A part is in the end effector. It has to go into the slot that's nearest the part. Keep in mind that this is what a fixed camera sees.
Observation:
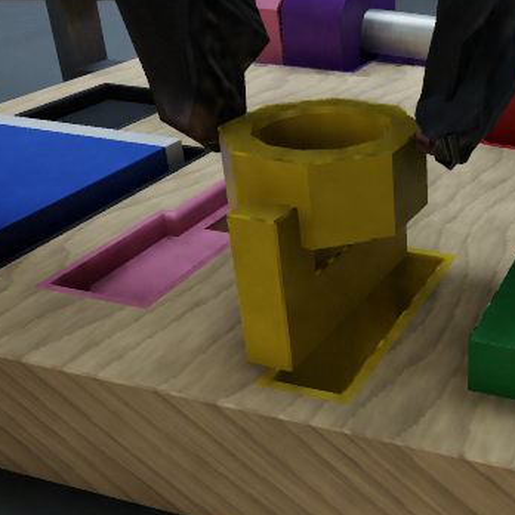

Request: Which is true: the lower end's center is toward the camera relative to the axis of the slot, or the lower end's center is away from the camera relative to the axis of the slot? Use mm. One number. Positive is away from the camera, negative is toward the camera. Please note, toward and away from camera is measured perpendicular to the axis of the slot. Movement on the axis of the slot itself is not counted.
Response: +2

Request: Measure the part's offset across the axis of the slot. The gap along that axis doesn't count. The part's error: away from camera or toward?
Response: Away from the camera.

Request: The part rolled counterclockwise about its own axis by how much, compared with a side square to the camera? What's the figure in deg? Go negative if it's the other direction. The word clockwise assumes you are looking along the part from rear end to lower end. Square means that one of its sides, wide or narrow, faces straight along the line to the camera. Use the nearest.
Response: -31.7

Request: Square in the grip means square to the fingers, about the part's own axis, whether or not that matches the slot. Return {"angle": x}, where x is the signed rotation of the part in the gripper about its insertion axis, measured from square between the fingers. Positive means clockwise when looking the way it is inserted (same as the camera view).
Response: {"angle": 8.7}

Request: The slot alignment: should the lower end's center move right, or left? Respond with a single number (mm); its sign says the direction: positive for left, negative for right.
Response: -5

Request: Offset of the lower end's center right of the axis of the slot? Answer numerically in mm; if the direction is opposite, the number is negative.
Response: -5

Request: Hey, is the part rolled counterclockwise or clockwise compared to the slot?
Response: Clockwise

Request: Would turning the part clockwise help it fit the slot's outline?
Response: No.

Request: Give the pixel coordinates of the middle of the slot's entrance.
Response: [370, 310]

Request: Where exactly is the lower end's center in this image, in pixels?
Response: [337, 302]

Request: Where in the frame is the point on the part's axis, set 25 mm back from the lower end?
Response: [324, 147]

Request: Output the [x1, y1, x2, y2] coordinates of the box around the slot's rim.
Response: [274, 250, 443, 392]

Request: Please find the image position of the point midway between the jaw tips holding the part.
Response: [323, 161]

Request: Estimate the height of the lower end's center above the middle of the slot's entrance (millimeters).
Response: 1 mm

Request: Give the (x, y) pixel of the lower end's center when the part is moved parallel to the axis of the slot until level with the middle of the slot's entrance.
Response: [337, 306]

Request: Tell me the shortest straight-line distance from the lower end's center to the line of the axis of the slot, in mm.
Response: 5 mm
